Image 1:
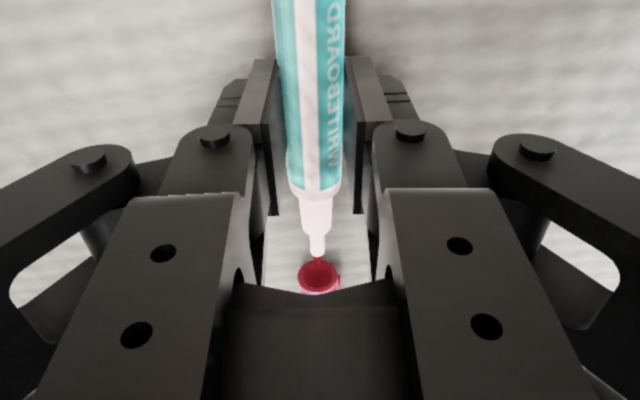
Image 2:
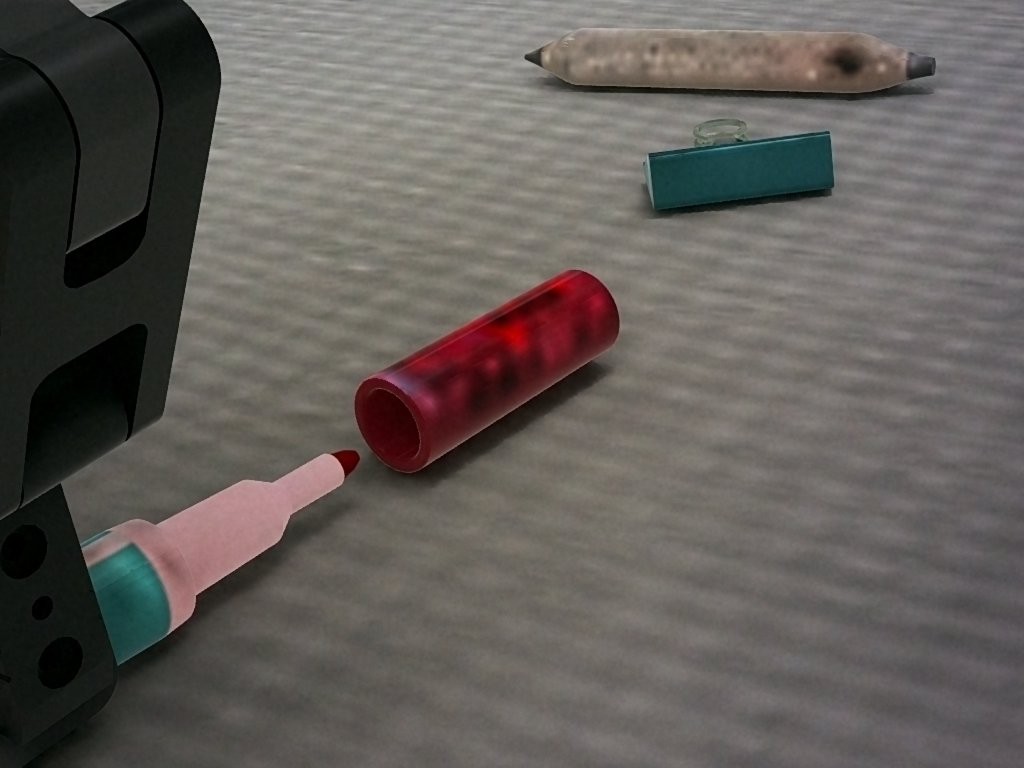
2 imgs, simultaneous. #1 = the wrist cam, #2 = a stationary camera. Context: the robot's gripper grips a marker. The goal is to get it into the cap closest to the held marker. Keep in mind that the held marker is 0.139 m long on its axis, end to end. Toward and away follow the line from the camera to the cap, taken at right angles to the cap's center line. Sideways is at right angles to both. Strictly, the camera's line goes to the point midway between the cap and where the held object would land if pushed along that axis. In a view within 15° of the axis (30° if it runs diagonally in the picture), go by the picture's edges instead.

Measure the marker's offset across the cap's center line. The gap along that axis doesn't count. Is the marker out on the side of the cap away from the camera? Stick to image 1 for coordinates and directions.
Yes
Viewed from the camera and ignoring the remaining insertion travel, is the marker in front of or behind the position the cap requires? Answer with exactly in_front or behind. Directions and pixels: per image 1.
behind
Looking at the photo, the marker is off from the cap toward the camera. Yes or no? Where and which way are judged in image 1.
No
